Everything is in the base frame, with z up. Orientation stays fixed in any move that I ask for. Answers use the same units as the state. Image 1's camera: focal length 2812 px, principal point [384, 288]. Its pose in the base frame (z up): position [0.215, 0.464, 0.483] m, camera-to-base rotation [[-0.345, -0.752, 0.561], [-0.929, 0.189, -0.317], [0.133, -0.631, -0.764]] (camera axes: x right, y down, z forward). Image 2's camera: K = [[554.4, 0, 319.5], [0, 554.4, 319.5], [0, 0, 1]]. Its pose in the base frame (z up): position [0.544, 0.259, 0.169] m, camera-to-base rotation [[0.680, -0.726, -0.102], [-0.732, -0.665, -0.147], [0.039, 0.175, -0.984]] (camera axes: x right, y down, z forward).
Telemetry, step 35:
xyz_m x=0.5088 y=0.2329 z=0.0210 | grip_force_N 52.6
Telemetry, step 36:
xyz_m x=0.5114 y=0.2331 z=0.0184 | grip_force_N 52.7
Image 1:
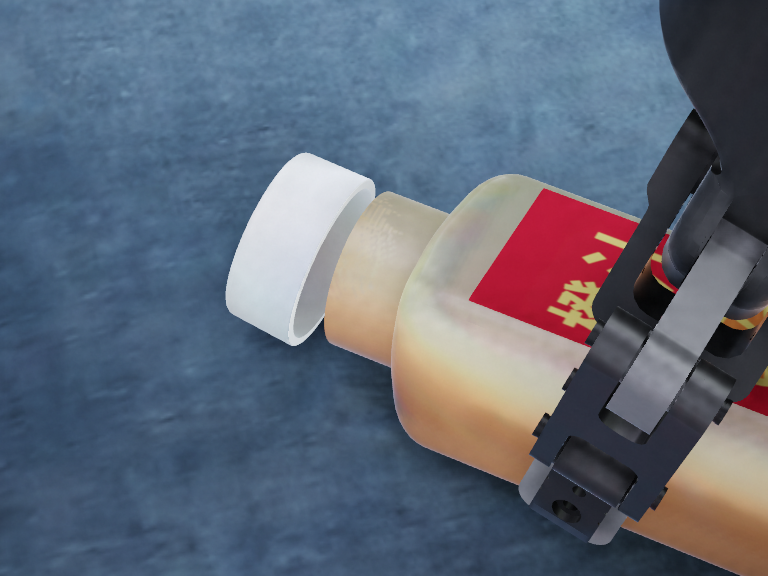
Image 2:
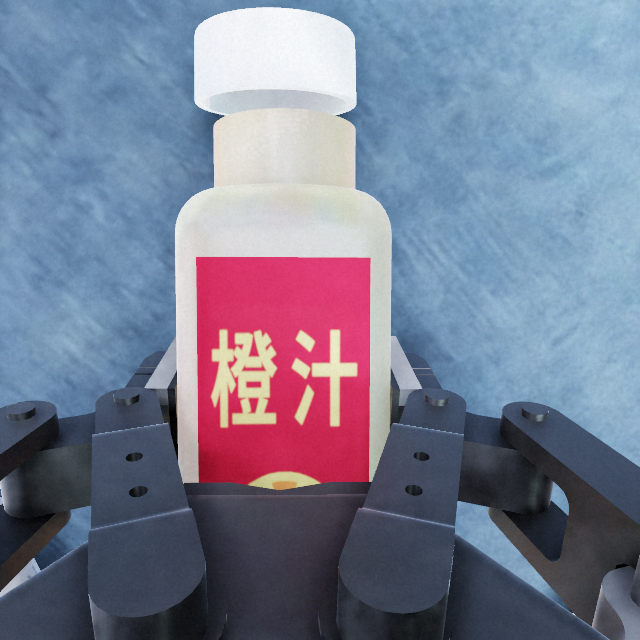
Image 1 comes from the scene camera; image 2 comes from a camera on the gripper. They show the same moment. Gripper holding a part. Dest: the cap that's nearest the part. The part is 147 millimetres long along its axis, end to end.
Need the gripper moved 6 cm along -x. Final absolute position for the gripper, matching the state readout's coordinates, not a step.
x=0.4514 y=0.2331 z=0.0184
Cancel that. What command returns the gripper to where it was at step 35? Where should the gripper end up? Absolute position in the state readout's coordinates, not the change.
x=0.5088 y=0.2329 z=0.0210
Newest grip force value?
52.7 N
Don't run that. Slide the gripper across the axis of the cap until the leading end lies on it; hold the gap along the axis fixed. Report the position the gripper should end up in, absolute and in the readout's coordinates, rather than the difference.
x=0.5100 y=0.2346 z=0.0182
